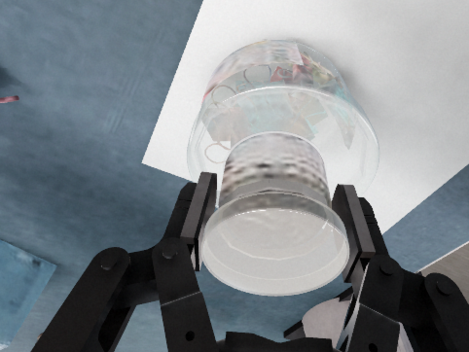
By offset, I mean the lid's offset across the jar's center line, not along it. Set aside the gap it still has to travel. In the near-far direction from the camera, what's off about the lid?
It's too near the camera.
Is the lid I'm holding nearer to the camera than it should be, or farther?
It's nearer than it should be.
